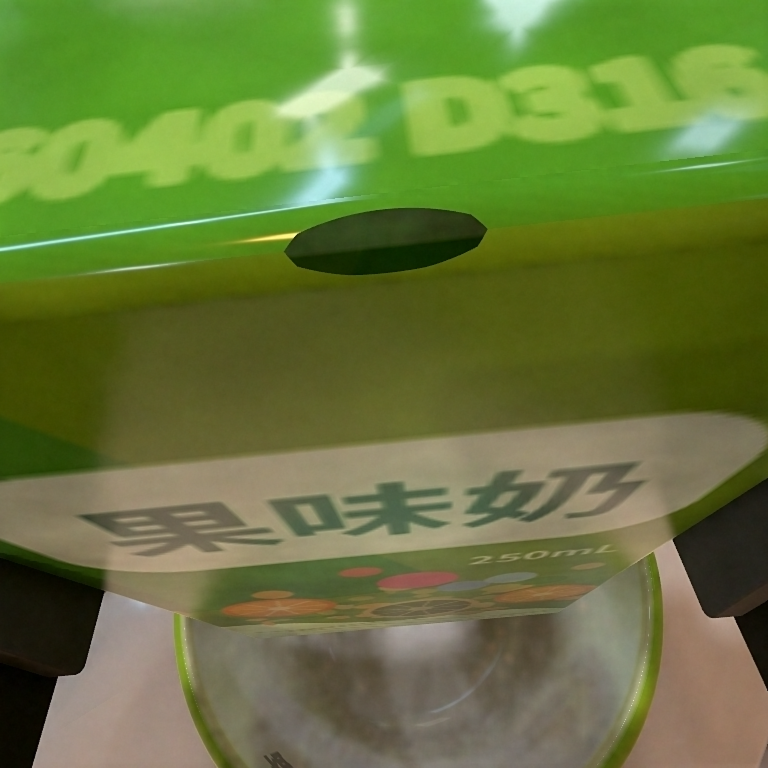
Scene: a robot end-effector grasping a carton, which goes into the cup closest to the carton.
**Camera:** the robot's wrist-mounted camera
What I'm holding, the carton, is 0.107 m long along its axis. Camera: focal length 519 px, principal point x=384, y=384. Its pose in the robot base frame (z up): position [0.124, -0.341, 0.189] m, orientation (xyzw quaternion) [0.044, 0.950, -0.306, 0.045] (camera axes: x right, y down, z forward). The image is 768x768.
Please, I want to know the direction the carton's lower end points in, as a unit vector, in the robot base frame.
[0.03, -0.08, -1.00]

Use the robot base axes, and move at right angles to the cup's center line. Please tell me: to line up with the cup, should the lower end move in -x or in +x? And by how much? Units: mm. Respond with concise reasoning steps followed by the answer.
Move right ≈ 0.2 mm, along [-0.99, -0.17, 0.00]
Move away from the camera ≈ -4.6 mm, along [0.17, -0.99, 0.00]
x: 0.2 × -0.99 + -4.6 × 0.17 = -1.0 mm
Answer: -x, 1.0 mm

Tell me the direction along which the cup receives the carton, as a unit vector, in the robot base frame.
[0.00, 0.00, -1.00]

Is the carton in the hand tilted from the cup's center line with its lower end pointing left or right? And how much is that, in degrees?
left, 1°

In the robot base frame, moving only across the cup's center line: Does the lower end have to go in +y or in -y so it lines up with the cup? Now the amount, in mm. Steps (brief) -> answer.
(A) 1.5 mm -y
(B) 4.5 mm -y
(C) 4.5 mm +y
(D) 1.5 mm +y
Move right ≈ 0.2 mm, along [-0.99, -0.17, 0.00]
Move away from the camera ≈ -4.6 mm, along [0.17, -0.99, 0.00]
y: 0.2 × -0.17 + -4.6 × -0.99 = 4.5 mm
Answer: C

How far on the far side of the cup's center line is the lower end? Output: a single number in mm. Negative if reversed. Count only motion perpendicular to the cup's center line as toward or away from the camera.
+4.6

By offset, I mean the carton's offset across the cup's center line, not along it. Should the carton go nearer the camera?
Yes

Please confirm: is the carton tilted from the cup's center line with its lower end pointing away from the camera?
yes

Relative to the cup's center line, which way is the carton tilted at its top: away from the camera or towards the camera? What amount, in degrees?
towards, 5°

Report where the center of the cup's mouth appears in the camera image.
x=405, y=551

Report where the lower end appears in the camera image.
x=398, y=526

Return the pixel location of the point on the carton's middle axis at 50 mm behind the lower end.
x=379, y=432

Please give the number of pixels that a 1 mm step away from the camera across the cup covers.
4.3

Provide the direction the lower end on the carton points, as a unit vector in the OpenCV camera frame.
[0.08, 0.51, 0.86]

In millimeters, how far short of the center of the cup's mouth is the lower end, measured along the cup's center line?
4.1 mm

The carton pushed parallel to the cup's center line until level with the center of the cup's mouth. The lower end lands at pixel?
x=399, y=532

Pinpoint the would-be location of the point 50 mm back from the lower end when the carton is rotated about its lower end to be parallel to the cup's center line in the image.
x=368, y=409
